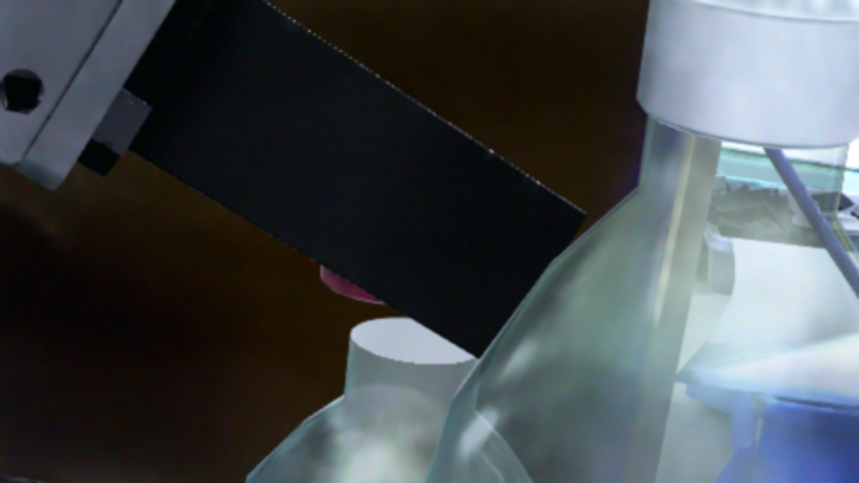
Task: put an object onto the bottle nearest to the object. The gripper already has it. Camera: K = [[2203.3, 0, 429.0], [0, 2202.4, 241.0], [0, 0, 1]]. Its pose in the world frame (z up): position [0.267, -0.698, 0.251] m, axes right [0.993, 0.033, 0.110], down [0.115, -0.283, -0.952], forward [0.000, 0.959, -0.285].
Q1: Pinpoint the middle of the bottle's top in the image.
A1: [417, 340]
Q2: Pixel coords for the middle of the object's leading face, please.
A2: [395, 288]
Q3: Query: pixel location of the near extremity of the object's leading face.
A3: [393, 306]
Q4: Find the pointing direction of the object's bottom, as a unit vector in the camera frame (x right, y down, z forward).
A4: [-0.10, 0.97, 0.22]
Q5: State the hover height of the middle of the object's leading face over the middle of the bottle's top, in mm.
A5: 7.1
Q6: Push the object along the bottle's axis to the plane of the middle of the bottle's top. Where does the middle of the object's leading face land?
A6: [391, 328]
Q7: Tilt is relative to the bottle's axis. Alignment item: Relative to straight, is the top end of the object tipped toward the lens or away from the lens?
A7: The top end is tipped 4.0° away from the lens.
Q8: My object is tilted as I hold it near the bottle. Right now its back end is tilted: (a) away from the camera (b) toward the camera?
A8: a
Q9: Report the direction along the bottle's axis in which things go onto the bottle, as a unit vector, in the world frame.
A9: [0.00, 0.00, -1.00]
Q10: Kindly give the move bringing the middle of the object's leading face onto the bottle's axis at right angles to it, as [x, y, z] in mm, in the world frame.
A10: [4.5, -4.5, 0.0]
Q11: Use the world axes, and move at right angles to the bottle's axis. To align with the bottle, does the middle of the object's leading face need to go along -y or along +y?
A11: -y
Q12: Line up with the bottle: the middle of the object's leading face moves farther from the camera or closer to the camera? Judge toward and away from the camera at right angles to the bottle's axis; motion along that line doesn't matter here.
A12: closer
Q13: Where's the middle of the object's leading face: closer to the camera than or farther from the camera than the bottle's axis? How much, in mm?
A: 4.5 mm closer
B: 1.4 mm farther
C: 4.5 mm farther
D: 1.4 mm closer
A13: C
